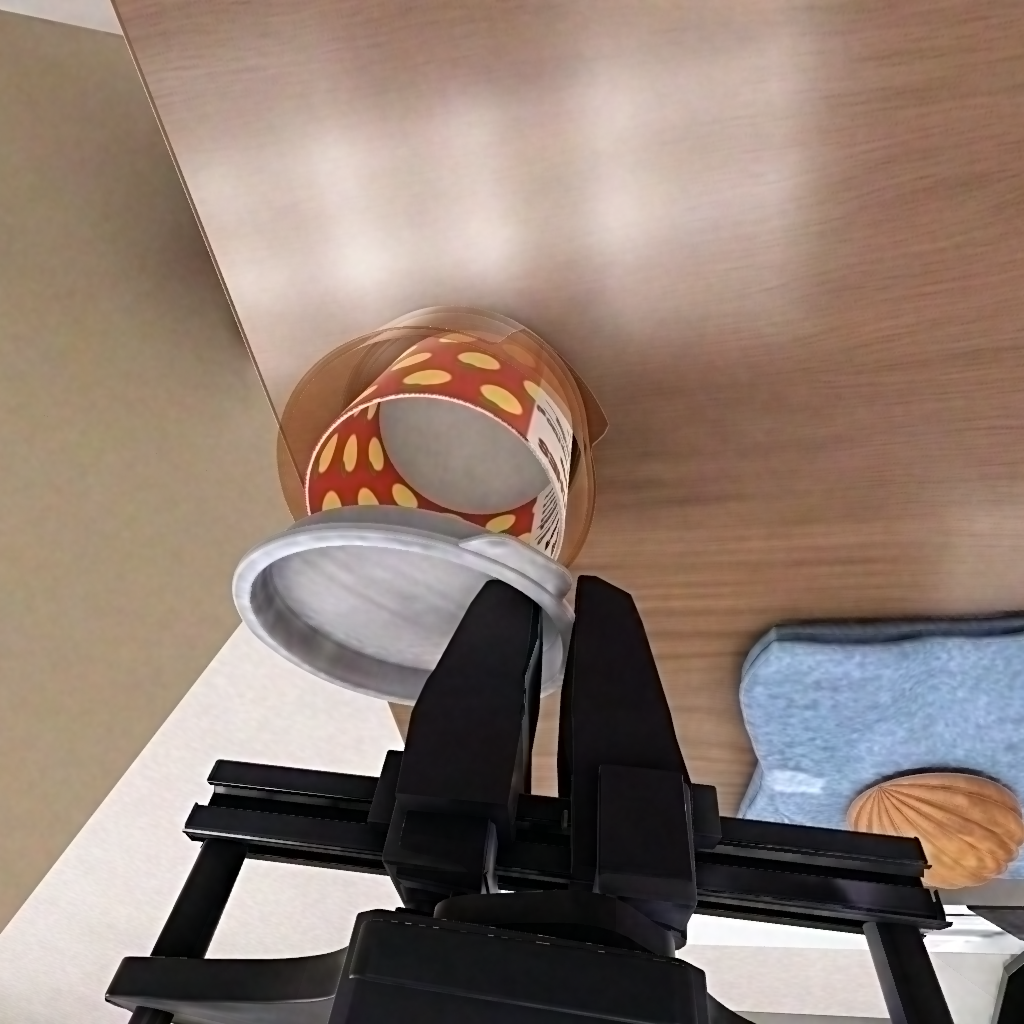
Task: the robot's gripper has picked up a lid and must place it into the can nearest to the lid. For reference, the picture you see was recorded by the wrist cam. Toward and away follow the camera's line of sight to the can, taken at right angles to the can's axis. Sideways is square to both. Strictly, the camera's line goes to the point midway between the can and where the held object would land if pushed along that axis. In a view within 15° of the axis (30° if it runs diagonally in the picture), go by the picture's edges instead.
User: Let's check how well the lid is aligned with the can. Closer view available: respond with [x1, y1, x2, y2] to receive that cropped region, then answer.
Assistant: [100, 230, 670, 800]
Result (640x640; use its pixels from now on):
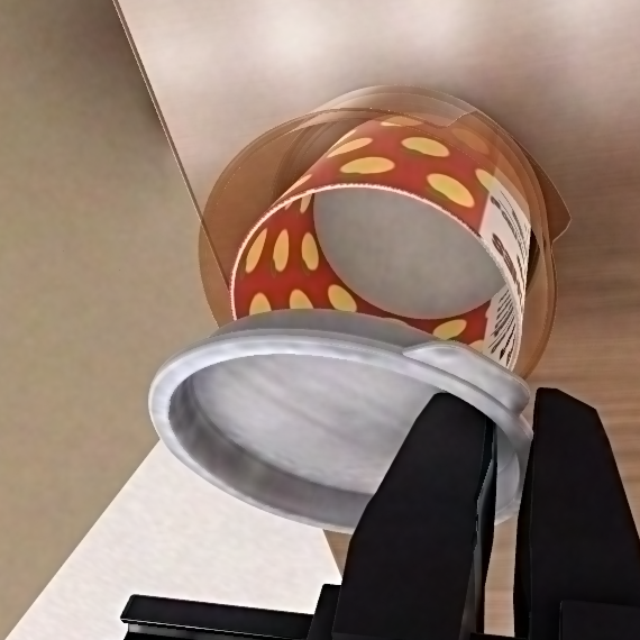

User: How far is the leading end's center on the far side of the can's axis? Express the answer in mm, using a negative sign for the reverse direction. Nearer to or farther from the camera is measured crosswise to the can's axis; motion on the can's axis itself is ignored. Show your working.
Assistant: Leading end at (358, 415), can at (372, 324)
Gap along the axis ≈ 24.3 mm
Pushed straight in, it lands at (388, 342)
Its miss has a component of 9.9 px away from the camera
Scale that way ≈ 3.92 px/mm
Offset = 9.9 / 3.92 = 2.5 mm
Answer: 2.5

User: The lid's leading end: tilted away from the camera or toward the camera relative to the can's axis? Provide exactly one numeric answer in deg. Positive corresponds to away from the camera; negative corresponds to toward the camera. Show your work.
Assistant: Leading end at (358, 415)
10 mm back along its center line: (345, 465)
If it were straight, that would be at (343, 453)
The difference has a component of 12.8 px away from the camera
At about 4.29 px/mm, that's 12.8 / 4.29 = 3.0 mm
Its rear end leans asin(3.0 / 10) = 17° that way, so its leading end points toward the camera
Answer: -17

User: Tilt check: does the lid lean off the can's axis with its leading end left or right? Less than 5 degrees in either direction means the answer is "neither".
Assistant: left

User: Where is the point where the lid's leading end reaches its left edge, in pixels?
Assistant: (191, 368)

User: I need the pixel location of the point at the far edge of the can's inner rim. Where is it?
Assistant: (331, 423)

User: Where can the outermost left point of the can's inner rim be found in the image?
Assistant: (236, 266)

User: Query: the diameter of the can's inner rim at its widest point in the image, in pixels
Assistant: 290

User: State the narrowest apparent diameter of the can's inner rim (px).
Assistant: 237

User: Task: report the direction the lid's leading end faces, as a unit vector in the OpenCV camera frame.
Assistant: [0.11, -0.76, 0.64]

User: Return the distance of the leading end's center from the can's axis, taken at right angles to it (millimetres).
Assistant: 5.0
